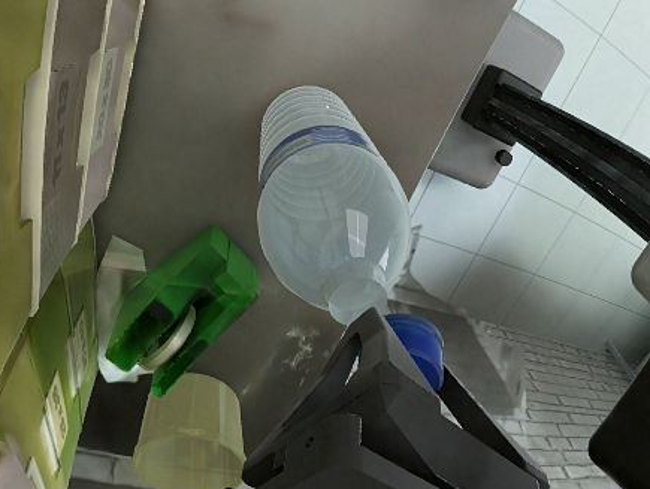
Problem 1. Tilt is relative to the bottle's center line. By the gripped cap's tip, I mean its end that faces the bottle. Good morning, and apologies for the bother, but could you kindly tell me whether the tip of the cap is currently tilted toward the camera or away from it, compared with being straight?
Away
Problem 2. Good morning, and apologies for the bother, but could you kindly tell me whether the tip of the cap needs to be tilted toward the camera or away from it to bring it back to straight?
Toward
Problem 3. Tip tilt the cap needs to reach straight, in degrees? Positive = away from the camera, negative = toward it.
-5°
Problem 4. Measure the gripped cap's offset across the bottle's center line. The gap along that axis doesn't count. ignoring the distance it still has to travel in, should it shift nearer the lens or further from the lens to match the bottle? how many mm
nearer the lens, 10.8 mm
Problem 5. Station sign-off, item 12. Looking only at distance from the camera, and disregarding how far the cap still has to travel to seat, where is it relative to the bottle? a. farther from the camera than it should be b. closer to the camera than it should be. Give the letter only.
a
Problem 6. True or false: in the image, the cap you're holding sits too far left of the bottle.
False
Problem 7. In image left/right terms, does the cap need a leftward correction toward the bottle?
Yes
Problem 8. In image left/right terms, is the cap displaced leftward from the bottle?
No
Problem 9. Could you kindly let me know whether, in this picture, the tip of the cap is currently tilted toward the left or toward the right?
The tip is tilted toward the right.
